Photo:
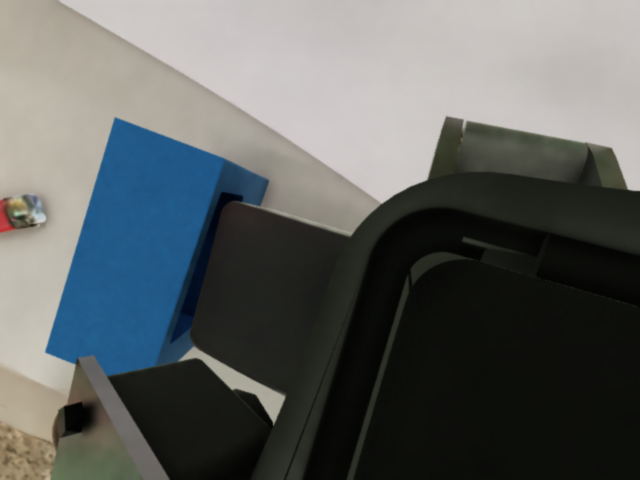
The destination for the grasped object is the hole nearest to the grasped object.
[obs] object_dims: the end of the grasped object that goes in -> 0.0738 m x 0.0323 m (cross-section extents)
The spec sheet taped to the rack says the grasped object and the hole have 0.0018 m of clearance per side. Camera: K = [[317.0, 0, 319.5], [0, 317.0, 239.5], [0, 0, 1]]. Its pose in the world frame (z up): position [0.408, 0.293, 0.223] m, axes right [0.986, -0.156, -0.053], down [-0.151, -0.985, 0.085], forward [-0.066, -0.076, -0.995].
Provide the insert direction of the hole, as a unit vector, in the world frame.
[-0.87, 0.49, 0.00]

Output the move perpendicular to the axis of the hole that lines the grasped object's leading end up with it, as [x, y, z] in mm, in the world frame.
[-0.1, -0.1, -0.2]

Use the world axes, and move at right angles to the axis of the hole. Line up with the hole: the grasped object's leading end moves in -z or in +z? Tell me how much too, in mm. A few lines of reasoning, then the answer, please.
Move down in the image ≈ 0.1 mm, along [-0.47, -0.83, 0.29]
Move away from the camera ≈ 0.2 mm, along [-0.14, -0.25, -0.96]
z: 0.1 × 0.29 + 0.2 × -0.96 = -0.2 mm
So: -z, 0.2 mm

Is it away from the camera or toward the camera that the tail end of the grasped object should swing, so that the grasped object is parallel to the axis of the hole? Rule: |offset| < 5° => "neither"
away

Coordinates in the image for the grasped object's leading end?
(225, 269)

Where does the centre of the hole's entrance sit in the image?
(209, 264)

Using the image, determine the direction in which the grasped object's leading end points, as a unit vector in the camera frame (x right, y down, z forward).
[-0.89, -0.29, 0.34]

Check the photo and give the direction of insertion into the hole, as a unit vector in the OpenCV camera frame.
[-0.93, -0.35, 0.02]

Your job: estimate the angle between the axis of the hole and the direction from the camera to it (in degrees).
73°

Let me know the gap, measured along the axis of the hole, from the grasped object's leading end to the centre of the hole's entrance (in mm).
8.5 mm

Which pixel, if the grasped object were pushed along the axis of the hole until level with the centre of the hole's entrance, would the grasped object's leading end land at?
(209, 264)

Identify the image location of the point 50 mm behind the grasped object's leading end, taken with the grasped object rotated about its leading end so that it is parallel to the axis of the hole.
(315, 304)
